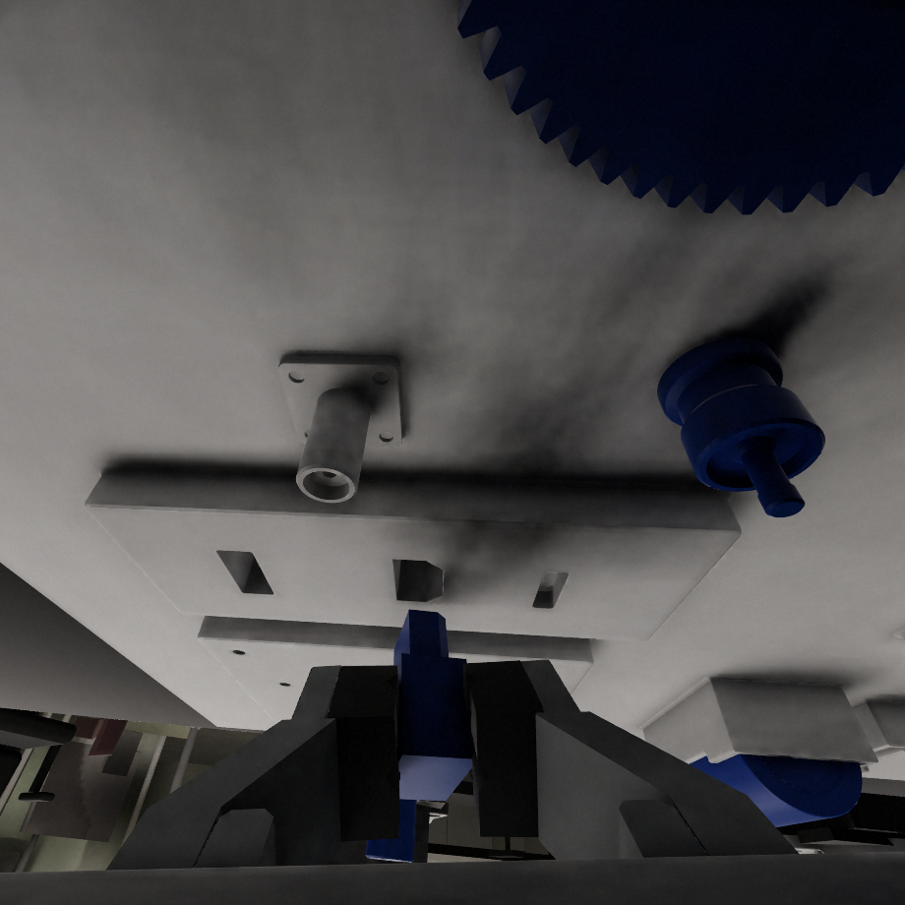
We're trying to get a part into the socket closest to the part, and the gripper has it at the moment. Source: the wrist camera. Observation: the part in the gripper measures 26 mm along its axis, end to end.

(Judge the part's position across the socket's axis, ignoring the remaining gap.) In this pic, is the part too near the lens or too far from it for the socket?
Too far
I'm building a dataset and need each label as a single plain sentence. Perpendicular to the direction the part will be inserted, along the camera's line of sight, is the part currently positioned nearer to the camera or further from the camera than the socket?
It is positioned further from the camera.
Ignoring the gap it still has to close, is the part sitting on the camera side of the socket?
No
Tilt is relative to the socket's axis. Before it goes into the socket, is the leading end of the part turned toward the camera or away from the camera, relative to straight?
away
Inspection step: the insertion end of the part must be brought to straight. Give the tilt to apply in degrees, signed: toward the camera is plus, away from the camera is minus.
9°
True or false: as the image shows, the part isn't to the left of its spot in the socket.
True
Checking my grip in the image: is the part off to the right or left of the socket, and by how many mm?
Right, 0.7 mm
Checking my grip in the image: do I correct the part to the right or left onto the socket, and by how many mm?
Left, 0.7 mm
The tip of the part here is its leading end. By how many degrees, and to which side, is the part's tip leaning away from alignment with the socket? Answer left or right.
5 degrees, left
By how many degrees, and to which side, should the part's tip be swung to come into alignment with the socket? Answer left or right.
5 degrees, right
